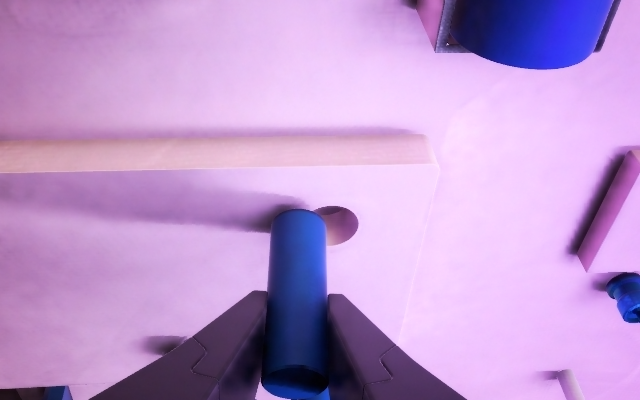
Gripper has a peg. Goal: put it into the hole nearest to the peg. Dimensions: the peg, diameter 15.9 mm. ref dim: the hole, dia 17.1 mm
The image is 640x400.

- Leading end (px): [298, 226]
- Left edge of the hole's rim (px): [300, 230]
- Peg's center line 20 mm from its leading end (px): [297, 282]
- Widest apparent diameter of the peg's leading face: 55 px
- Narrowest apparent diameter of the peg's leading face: 37 px
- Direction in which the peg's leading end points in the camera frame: [-0.01, -0.71, 0.71]
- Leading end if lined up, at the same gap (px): [330, 235]
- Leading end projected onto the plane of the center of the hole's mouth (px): [297, 217]
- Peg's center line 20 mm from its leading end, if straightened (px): [303, 280]

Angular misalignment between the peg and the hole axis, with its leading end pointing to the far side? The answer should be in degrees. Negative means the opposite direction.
-1.1

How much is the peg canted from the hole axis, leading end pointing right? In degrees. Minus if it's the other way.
+4.7

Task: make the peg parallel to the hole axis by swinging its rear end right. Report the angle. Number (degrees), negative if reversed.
+4.7

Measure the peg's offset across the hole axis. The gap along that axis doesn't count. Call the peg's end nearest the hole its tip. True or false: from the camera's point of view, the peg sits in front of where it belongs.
True

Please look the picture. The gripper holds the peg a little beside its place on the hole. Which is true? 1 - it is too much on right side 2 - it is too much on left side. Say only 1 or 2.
2

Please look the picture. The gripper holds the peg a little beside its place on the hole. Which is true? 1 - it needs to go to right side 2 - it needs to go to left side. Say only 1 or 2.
1
